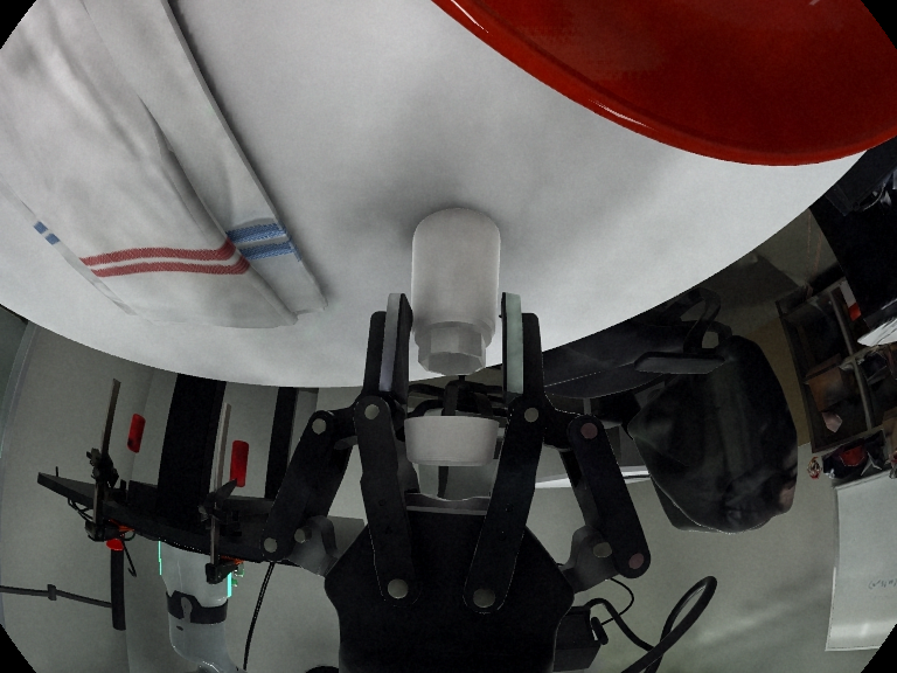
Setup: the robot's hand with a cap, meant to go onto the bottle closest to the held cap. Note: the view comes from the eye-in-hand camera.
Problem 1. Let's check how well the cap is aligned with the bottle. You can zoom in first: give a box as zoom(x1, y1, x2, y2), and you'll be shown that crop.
zoom(380, 290, 610, 520)
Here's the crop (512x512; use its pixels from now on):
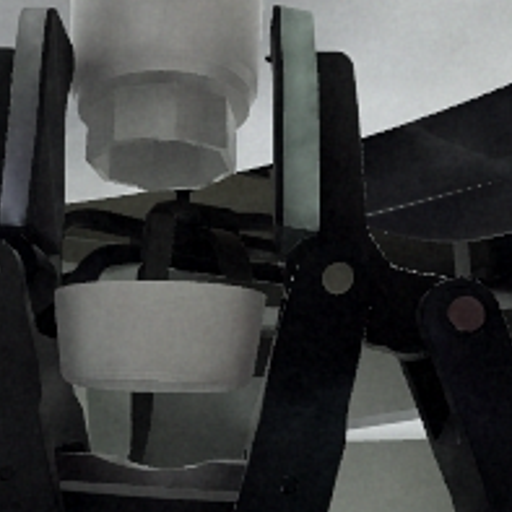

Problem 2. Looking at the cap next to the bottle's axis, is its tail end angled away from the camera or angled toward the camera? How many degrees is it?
away, 5 degrees

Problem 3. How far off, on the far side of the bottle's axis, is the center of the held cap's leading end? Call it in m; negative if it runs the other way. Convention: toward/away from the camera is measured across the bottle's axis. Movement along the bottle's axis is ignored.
-0.0158

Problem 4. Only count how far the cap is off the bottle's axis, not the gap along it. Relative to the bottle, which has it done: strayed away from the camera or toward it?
toward
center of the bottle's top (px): (161, 165)
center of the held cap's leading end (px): (159, 297)
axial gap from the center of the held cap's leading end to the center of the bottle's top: 0.0283 m
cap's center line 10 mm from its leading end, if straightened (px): (158, 361)
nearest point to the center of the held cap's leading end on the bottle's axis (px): (157, 317)
